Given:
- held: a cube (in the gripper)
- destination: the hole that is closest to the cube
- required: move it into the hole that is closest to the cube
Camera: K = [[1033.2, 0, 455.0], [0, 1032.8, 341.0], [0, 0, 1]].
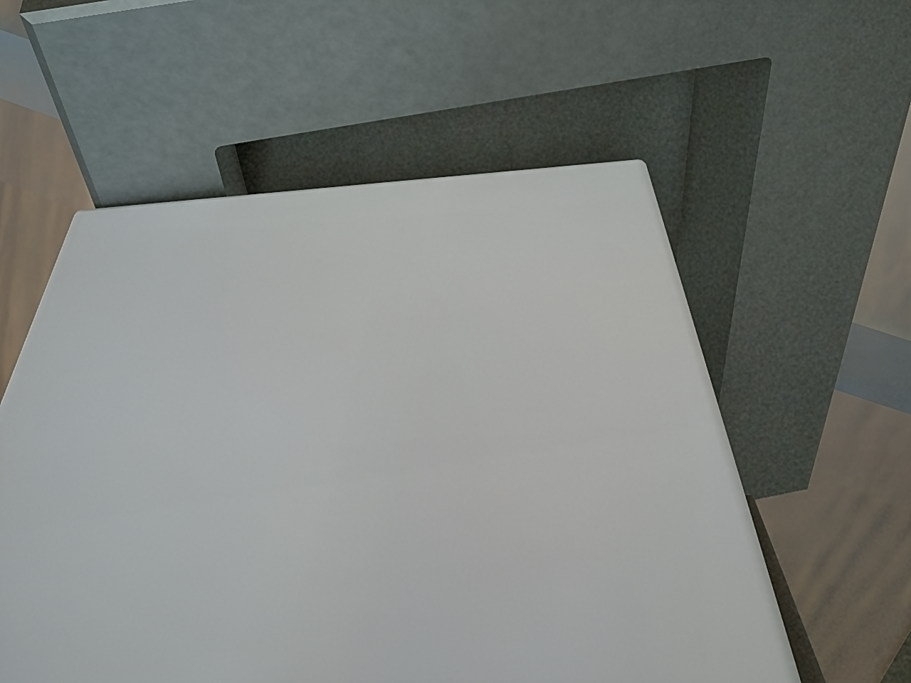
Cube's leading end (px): [393, 382]
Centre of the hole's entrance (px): [509, 311]
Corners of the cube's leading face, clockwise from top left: [73, 207], [645, 155], [628, 510], [213, 543]
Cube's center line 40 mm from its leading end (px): [389, 650]
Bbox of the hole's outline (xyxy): [212, 56, 772, 502]
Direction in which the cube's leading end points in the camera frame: [-0.03, -0.69, 0.73]
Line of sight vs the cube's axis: 46°
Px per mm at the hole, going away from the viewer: 5.3
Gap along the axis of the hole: 5.5 mm
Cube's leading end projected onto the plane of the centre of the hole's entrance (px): [387, 353]

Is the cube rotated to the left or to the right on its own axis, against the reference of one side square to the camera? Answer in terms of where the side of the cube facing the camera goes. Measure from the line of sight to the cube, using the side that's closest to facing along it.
Left

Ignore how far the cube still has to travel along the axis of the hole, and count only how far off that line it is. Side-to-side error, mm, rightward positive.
-17.7 mm

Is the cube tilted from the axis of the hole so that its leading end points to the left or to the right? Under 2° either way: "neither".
Right

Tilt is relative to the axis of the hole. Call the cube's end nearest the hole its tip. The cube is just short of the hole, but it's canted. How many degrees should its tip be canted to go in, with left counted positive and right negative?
+8°

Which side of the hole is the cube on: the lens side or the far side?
the far side

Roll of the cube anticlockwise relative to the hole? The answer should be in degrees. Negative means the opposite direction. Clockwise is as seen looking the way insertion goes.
1

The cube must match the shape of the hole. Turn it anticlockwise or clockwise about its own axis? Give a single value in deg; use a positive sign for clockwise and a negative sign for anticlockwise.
1

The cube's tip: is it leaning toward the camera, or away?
away

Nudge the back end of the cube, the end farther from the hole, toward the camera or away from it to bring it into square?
Away from it
